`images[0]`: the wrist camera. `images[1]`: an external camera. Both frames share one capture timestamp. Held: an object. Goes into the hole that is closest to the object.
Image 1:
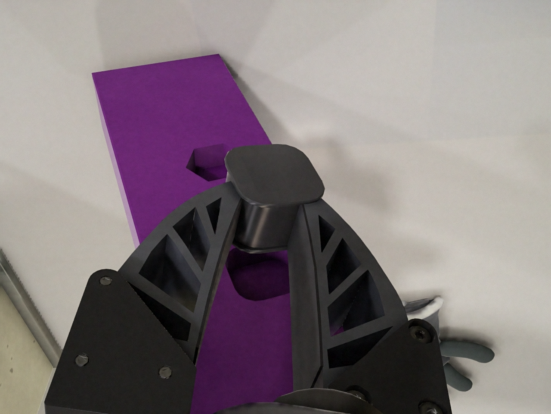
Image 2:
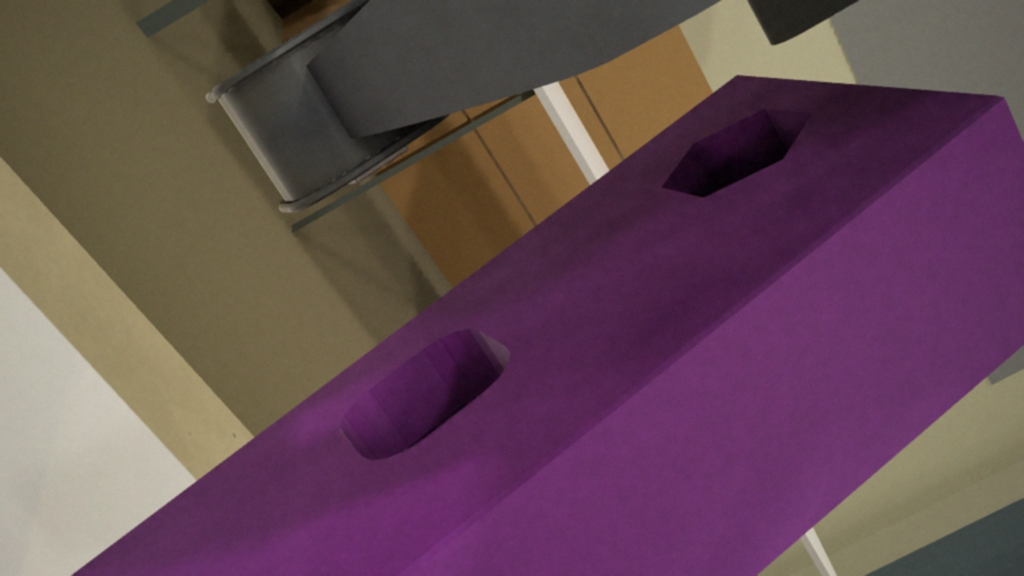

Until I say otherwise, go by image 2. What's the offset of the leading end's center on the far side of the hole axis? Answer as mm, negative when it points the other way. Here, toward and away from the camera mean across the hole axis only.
-4.3
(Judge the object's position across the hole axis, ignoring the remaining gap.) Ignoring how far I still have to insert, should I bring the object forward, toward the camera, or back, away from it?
I should bring it back.
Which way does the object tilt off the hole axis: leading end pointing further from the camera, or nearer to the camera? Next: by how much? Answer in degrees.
10° nearer
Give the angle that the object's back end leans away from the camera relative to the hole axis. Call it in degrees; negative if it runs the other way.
10
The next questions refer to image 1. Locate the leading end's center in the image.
(261, 223)
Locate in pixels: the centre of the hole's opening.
(265, 268)
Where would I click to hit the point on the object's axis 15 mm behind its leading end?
(271, 187)
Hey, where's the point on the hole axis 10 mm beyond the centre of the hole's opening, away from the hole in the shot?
(266, 249)
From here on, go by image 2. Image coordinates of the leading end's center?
(370, 168)
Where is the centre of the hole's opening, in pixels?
(422, 391)
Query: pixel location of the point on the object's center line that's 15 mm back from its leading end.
(312, 78)
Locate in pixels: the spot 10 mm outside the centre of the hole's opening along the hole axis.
(389, 342)
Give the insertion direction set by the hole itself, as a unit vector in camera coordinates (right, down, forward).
[0.49, 0.78, 0.37]
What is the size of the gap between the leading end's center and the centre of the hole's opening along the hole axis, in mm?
35.6
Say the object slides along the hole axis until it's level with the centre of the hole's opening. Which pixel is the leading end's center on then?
(493, 357)
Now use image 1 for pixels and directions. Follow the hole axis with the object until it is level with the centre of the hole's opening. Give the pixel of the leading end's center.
(260, 294)
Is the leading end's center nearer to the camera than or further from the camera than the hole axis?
nearer
